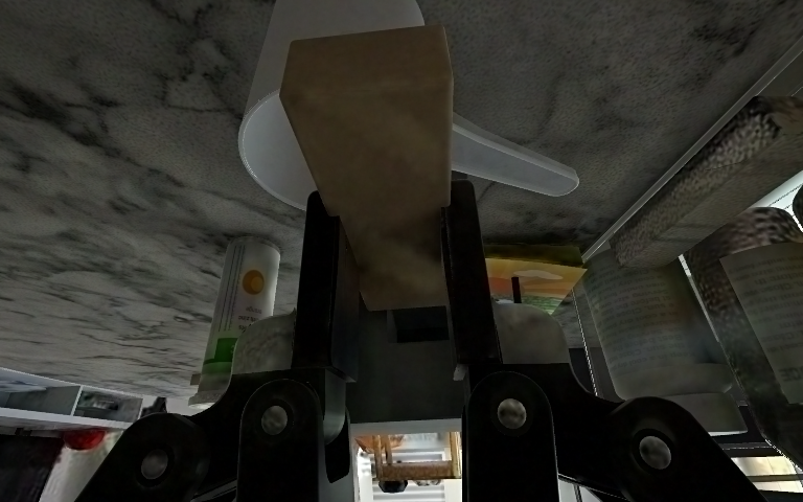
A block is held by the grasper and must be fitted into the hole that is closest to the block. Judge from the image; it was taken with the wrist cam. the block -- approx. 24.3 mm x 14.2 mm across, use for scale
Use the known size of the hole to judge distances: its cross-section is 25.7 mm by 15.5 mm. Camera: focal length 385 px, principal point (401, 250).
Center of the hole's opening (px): (427, 316)
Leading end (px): (406, 288)
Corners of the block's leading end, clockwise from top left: (368, 271), (443, 265), (448, 306), (367, 312)
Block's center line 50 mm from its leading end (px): (386, 176)
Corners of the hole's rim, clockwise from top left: (386, 296), (465, 291), (471, 338), (387, 343)
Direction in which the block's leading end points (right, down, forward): [0.09, 0.53, 0.84]
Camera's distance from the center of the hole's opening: 12.4 cm
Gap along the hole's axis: 7 mm
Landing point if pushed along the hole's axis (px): (408, 296)
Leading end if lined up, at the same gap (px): (426, 309)
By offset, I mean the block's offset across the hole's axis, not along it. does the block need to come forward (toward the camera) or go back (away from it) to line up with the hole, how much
forward, 8 mm
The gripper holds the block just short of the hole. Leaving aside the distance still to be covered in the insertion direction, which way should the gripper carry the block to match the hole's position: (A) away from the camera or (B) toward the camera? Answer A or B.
B
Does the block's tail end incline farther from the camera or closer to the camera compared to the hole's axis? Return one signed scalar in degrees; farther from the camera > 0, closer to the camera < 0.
3
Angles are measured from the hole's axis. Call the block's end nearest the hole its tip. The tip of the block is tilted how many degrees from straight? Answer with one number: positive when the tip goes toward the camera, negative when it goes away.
+3°
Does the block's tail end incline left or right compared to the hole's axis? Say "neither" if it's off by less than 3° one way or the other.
neither
